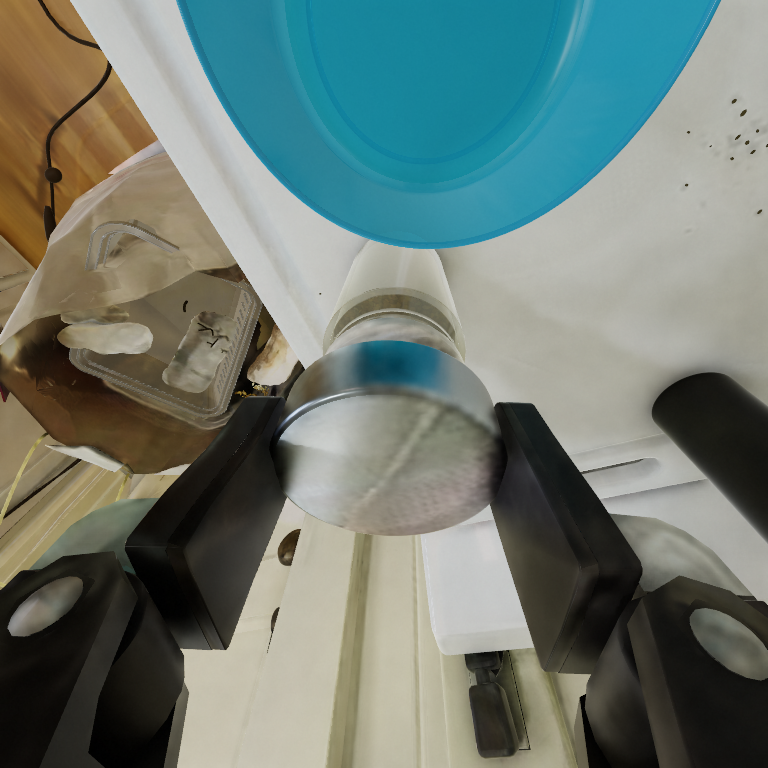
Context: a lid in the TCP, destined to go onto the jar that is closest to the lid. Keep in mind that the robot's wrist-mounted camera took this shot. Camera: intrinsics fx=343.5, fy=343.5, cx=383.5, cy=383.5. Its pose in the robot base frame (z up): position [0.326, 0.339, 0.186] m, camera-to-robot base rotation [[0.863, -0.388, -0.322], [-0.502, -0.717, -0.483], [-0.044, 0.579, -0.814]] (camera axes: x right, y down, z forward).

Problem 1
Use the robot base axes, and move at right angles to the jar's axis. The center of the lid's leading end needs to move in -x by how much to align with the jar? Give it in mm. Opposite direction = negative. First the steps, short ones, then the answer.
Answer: Move right ≈ 0.4 mm, along [0.85, -0.52, 0.00]
Move away from the camera ≈ 1.8 mm, along [-0.52, -0.85, 0.00]
x: 0.4 × 0.85 + 1.8 × -0.52 = -0.6 mm
Answer: +0.6

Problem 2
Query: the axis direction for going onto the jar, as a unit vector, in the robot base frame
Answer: [0.00, 0.00, -1.00]

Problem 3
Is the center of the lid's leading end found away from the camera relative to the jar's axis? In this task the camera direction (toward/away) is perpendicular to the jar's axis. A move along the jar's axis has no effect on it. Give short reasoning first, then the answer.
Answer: Leading end at (389,425), jar at (391,396)
Gap along the axis ≈ 12.7 mm
Pushed straight on, it lands at (390,391)
Its miss has a component of 5.6 px toward the camera
Scale that way ≈ 3.18 px/mm
Offset = 5.6 / 3.18 = 1.8 mm
Answer: no

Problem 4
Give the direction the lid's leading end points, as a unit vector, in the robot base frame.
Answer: [0.04, 0.05, -1.00]

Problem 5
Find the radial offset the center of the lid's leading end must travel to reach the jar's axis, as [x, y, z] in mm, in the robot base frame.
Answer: [-0.6, -1.7, 0.0]

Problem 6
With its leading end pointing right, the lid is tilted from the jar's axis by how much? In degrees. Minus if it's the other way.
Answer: 0

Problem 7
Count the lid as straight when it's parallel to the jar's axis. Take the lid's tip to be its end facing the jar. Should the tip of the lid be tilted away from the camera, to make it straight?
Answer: Yes

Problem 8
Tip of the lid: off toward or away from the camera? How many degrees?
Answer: Toward, 4°

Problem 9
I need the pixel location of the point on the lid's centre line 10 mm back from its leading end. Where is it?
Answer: (387,462)

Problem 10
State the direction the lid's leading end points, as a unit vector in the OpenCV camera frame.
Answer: [0.05, -0.63, 0.77]

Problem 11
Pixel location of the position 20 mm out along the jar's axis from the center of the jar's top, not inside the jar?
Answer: (389,456)

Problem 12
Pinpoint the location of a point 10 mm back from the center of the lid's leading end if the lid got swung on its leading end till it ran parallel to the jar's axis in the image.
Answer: (387,459)

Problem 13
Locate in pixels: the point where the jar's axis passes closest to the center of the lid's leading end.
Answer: (390,431)

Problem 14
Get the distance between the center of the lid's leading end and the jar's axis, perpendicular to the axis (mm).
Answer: 1.8 mm
